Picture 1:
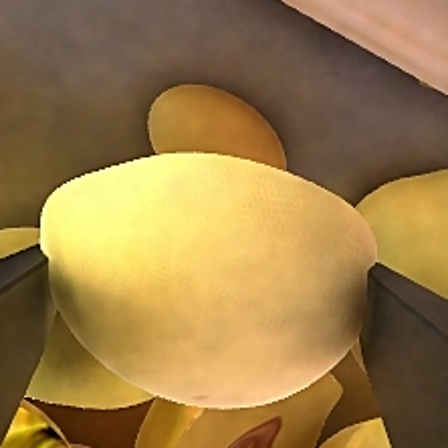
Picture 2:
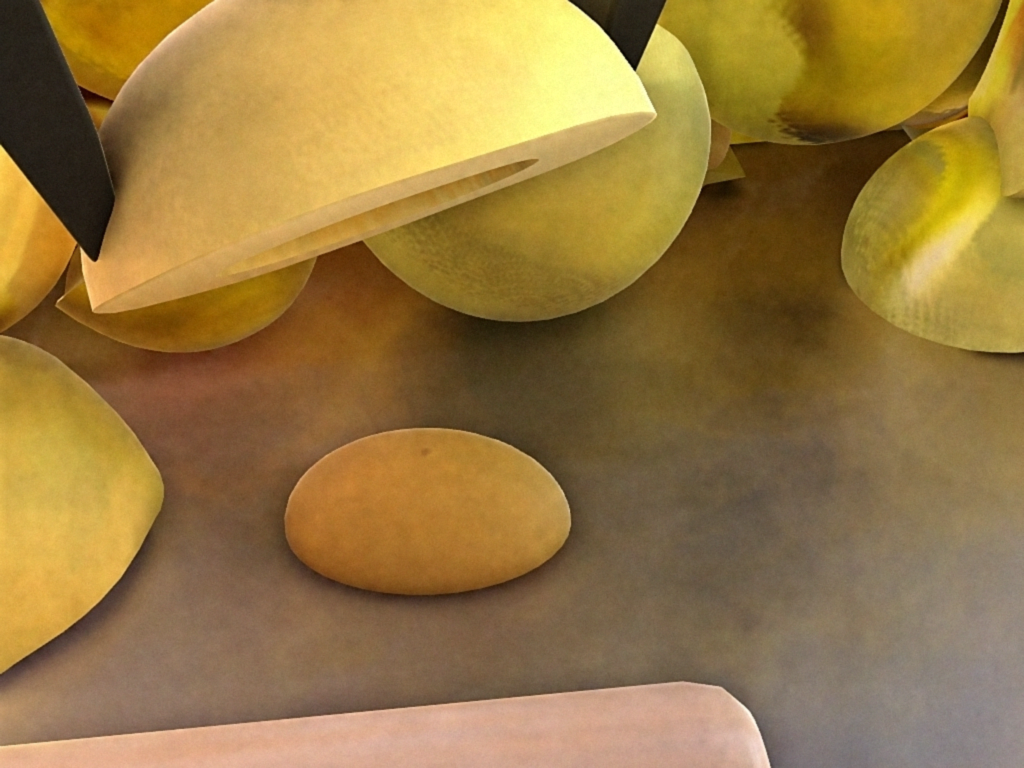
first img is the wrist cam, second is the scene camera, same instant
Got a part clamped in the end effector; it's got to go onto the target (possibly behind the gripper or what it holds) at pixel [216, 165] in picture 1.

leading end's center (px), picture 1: (212, 245)
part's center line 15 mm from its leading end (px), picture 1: (211, 318)
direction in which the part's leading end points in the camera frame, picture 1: [0.01, -0.72, 0.69]
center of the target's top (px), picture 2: (418, 452)
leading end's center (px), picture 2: (379, 222)
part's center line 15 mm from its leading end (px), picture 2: (335, 102)
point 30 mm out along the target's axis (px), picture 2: (389, 262)
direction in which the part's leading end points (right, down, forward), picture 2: [0.33, 0.94, 0.11]
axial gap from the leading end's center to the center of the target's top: 33.8 mm
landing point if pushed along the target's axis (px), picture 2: (413, 438)
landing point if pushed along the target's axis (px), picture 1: (212, 176)
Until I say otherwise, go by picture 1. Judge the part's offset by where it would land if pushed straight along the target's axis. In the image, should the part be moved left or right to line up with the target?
Right
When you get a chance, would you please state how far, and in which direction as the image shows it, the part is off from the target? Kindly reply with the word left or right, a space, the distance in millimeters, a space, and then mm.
left 0.9 mm
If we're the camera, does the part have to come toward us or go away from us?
toward us
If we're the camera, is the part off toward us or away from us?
away from us
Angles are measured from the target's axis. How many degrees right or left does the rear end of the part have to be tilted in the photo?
2° right.
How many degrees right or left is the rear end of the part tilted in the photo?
2° left.
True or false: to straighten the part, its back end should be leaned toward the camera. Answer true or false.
true
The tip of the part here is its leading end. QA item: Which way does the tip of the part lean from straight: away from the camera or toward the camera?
The tip leans 33° toward the camera.
